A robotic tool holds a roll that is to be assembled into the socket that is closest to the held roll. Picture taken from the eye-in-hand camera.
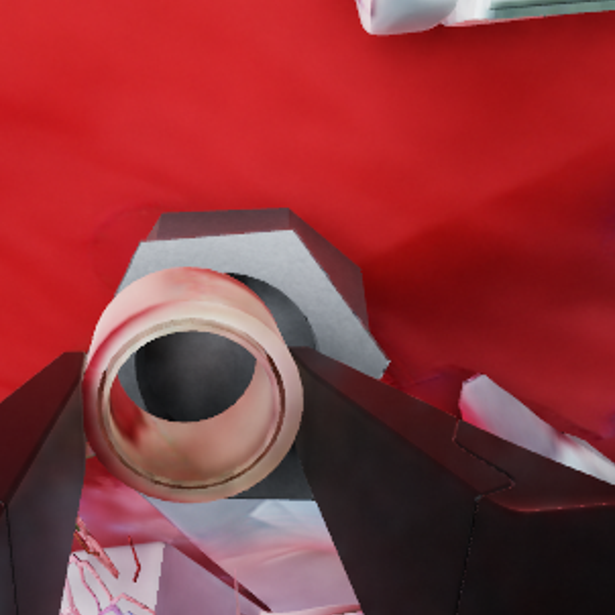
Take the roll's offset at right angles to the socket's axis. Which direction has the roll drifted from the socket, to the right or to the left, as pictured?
It has drifted to the left.
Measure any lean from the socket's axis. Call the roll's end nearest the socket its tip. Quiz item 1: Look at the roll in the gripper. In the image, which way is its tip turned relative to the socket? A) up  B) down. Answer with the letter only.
A
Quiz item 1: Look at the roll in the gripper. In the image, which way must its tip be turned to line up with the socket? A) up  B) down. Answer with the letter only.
B
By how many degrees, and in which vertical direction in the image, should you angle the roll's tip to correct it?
16° down
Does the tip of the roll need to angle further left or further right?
Further right
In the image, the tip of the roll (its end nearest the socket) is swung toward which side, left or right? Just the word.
left
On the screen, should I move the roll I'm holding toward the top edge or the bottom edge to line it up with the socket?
bottom
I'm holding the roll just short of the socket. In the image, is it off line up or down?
up
